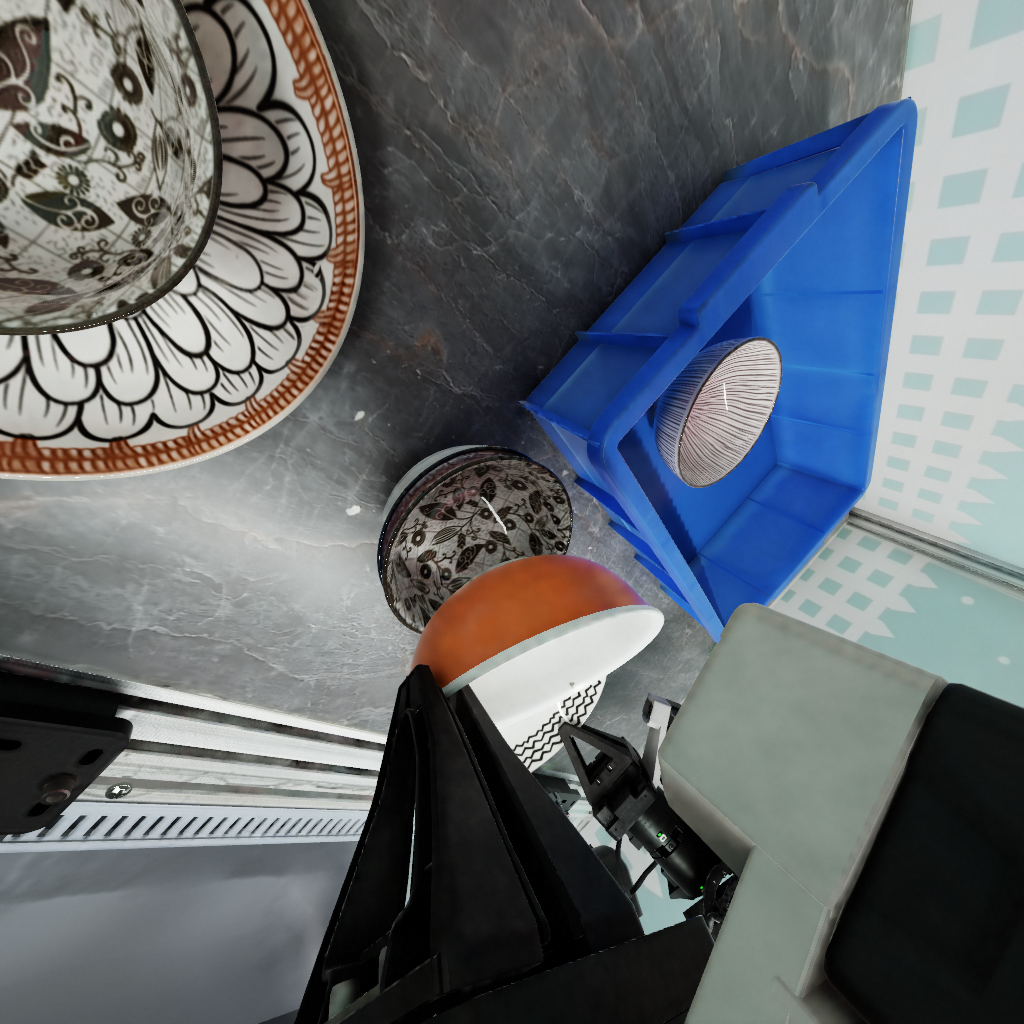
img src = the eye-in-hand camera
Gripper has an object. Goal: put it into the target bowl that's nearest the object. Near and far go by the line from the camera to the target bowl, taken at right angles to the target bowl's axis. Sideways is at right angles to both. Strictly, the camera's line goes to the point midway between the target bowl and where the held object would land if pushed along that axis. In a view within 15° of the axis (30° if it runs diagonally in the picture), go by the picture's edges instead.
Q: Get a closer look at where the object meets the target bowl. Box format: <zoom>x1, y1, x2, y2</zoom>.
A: <zoom>220, 360, 610, 750</zoom>
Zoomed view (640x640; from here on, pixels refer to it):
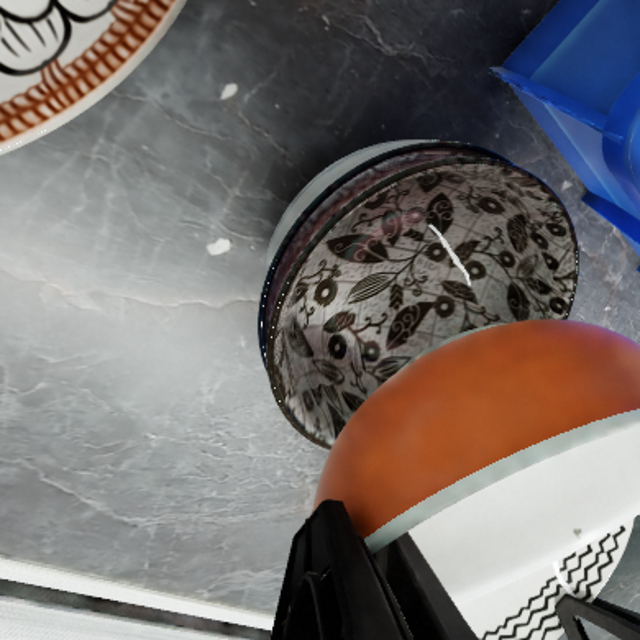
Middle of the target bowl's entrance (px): [443, 321]
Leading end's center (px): [464, 373]
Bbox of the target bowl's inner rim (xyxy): [277, 165, 574, 453]
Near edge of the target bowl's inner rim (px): [350, 212]
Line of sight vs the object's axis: 65°
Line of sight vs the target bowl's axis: 44°
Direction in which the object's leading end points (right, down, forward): [-0.38, -0.73, 0.57]
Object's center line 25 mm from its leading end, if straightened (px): [507, 425]
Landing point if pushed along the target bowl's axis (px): [427, 329]
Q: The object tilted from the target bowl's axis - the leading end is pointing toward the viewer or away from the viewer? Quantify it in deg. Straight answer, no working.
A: 15° toward
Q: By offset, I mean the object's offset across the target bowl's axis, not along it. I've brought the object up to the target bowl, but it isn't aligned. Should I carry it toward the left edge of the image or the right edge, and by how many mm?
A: The right edge, 5.9 mm
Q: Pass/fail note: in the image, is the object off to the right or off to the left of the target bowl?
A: Off to the left
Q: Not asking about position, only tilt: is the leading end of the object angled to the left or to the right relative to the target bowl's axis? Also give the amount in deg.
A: 15° right
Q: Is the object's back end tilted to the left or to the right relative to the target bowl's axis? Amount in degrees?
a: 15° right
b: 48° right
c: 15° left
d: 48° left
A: c
